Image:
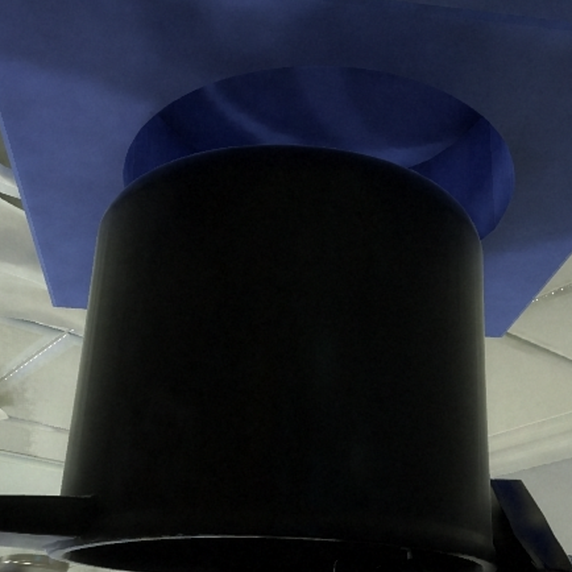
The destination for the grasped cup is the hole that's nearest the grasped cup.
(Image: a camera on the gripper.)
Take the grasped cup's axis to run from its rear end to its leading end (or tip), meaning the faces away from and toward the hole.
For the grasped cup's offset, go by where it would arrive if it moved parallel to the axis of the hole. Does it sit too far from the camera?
No.

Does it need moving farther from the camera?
Yes.

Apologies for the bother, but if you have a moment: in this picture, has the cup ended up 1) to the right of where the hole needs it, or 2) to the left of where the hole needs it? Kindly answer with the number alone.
2

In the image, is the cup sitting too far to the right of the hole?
No

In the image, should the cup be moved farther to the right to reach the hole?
Yes

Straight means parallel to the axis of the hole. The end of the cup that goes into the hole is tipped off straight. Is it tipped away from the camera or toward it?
toward

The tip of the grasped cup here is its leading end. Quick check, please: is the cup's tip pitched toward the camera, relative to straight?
Yes
